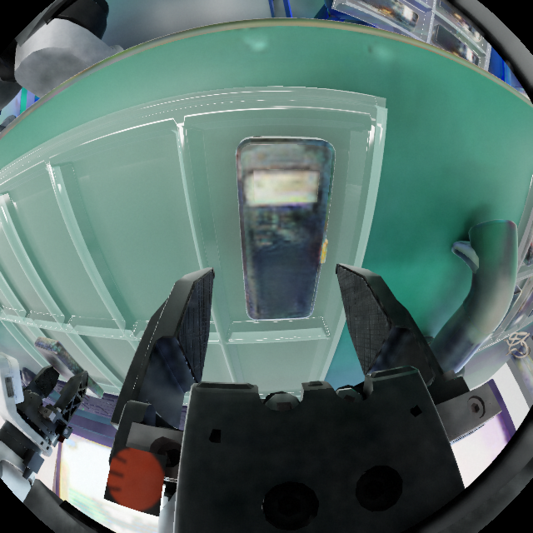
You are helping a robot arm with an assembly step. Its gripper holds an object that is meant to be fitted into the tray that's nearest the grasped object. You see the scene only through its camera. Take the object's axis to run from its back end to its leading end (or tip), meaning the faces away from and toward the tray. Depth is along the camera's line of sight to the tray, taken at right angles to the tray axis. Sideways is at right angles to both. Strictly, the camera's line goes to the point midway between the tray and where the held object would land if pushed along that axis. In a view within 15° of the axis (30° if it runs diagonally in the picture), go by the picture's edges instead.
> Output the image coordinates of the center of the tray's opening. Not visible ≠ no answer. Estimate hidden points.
(76, 365)
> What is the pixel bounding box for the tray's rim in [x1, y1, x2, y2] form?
[26, 325, 125, 395]
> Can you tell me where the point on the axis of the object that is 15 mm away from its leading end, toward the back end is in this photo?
(68, 375)
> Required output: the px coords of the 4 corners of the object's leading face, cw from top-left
(38, 334), (59, 340), (105, 390), (83, 384)
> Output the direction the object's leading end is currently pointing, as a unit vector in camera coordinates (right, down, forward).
[-0.02, -0.58, 0.81]
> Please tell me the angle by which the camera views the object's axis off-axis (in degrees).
73°
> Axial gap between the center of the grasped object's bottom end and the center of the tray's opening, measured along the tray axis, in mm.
7.0 mm
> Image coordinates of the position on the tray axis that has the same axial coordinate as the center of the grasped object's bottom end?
(74, 369)
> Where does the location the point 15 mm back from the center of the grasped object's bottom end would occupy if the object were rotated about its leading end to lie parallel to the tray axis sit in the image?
(68, 375)
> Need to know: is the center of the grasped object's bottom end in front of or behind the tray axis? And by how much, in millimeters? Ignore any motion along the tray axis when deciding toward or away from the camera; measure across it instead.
Hard to tell from this view: probably between 18.0 mm in front and 2.0 mm behind. I'd look again from closer, or from another side.
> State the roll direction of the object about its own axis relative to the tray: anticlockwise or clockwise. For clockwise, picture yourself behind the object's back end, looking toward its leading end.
clockwise
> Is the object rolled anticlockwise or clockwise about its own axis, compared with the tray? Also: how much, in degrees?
clockwise, 2°
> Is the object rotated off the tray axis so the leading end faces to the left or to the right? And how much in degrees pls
right, 1°
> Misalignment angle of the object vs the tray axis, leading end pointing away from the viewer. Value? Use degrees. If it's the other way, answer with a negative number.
0
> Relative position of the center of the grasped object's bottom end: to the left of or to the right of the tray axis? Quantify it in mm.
left, 4.4 mm
